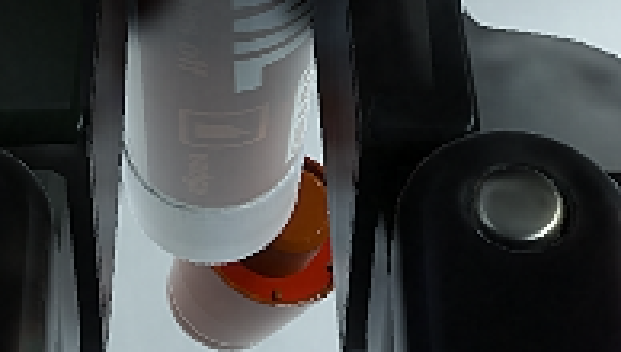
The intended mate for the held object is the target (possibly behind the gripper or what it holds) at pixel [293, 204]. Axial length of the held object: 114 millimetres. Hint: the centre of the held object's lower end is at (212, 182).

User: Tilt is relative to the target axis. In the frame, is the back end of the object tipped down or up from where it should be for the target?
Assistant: down

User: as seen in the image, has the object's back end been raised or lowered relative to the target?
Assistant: it's been lowered.

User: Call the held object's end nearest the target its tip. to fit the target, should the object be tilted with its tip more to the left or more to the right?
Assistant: left

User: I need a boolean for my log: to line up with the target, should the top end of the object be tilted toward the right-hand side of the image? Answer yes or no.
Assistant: yes

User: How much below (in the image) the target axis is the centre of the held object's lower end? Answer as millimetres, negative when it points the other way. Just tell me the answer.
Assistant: 0

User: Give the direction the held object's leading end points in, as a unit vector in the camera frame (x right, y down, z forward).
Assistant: [-0.07, 0.45, 0.89]

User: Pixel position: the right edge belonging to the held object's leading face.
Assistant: (297, 186)

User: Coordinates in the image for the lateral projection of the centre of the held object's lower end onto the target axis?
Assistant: (300, 194)
